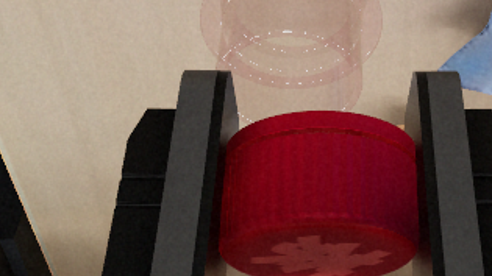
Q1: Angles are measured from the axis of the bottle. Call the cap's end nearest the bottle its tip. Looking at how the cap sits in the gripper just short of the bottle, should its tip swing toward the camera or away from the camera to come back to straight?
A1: Its tip should swing 15° away from the camera.
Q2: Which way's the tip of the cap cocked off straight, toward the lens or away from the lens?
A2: Toward
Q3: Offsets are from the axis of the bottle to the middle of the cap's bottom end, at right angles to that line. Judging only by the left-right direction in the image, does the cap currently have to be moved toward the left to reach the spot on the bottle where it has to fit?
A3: Yes
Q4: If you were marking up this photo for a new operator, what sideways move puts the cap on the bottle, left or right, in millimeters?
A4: Left, 5 mm
